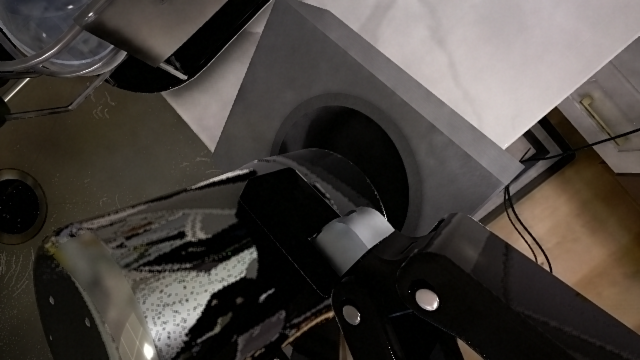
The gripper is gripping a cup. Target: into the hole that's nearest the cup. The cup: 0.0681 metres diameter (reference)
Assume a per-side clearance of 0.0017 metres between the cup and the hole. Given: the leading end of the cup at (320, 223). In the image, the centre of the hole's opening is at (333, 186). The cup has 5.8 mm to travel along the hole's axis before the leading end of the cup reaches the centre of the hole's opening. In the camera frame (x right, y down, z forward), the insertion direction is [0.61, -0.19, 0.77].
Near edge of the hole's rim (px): (401, 156)
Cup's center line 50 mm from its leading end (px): (232, 266)
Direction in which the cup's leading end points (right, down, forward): [0.59, -0.20, 0.78]
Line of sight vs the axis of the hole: 37.7°
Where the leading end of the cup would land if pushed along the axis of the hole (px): (327, 219)
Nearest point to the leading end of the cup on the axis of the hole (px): (325, 189)
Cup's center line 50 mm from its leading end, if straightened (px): (231, 264)

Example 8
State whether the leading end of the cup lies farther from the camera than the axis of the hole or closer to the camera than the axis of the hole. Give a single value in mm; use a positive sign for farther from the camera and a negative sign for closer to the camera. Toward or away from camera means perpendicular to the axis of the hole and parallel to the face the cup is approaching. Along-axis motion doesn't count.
10.5

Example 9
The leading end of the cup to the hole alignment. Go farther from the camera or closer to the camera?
Closer

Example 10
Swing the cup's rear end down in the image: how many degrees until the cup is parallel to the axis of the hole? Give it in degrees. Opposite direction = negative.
-1.2
